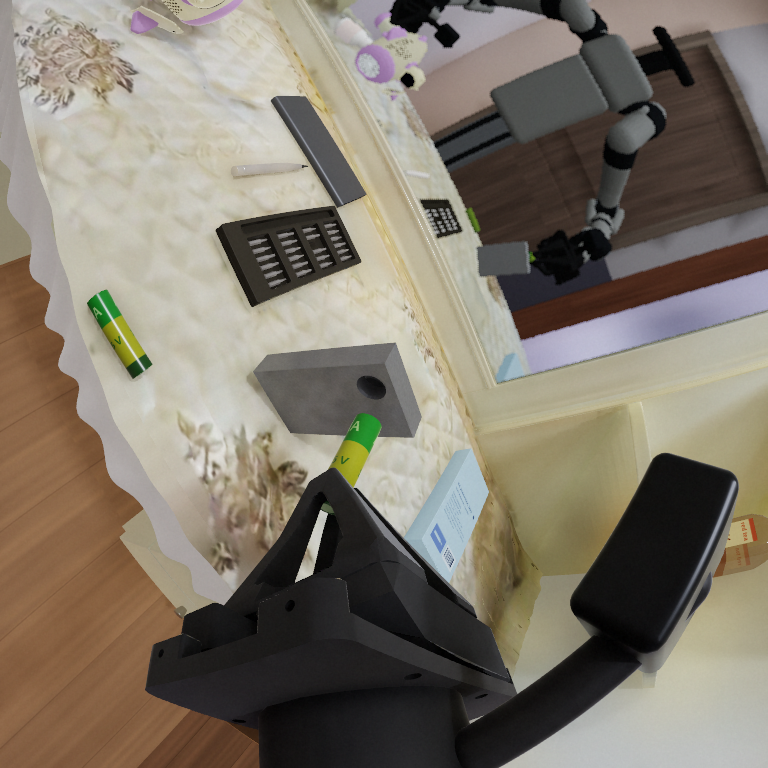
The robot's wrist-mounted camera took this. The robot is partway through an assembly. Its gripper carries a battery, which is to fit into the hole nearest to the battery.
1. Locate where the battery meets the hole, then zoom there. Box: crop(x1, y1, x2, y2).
crop(280, 360, 430, 510)
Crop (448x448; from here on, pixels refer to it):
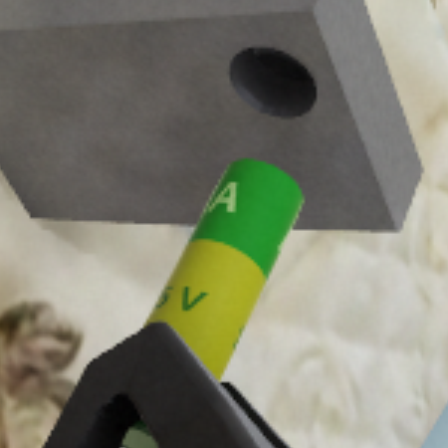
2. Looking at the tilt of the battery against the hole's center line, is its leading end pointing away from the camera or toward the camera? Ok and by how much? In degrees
Toward, 5°
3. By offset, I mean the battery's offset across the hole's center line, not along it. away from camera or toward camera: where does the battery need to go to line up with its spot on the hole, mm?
away from camera, 2.5 mm
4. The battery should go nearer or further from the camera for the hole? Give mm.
Further, 2.5 mm.
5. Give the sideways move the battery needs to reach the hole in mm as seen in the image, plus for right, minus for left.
-6.8 mm
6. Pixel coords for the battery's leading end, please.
(266, 181)
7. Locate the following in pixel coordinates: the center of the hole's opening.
(272, 83)
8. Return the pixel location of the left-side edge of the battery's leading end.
(229, 162)
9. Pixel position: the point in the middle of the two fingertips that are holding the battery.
(162, 375)
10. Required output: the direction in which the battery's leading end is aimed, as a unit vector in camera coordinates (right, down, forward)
[0.35, -0.69, 0.64]
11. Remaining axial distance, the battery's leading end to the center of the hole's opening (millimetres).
22.6 mm
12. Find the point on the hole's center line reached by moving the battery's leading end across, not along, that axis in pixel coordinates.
(225, 171)
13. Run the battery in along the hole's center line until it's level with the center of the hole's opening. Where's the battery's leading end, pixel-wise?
(310, 92)
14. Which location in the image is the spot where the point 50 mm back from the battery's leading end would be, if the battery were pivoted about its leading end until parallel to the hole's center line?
(144, 429)
